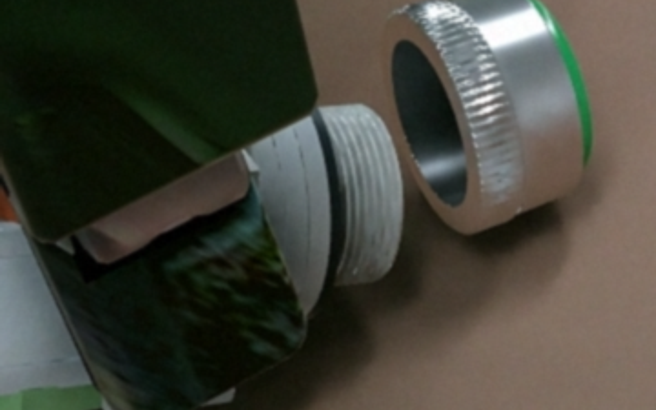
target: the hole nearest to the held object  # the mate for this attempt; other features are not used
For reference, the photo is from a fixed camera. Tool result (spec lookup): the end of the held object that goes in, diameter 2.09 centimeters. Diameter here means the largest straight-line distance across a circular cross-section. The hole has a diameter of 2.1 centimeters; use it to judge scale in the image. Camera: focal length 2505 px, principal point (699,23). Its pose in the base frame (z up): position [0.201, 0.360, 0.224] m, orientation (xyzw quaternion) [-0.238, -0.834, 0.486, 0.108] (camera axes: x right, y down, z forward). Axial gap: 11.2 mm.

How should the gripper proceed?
Tilt the held object's rear end 12.8° toward the bottom of the picture and 7.7° to the far side, pivoting on its leading end. Move the held object 5 mm toward the top of the picture and 4 mm to the far side. Then guide it straight in.

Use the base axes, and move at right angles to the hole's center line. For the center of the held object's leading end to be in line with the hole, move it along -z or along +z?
+z

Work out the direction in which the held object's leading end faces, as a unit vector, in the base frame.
[-0.97, 0.02, -0.26]

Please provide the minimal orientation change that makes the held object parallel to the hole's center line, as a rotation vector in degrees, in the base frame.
[0, 15, 1]

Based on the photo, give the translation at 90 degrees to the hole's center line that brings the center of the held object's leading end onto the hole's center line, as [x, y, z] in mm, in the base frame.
[0.0, -6.5, 2.1]

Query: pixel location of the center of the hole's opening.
(428,123)

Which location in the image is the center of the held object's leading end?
(367,192)

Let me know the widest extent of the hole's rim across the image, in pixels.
175 px

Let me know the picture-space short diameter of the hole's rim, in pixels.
54 px

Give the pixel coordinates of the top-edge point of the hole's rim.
(400,39)

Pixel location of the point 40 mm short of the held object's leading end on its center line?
(29,224)

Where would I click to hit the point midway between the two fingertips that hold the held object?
(143,265)

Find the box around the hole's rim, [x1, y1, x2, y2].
[391, 40, 467, 206]

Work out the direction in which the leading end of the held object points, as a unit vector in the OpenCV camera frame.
[0.86, -0.05, 0.51]

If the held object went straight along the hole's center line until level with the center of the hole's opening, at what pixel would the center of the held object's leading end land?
(453,162)

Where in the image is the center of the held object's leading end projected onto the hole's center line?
(343,152)

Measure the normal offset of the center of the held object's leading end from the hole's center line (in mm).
7 mm
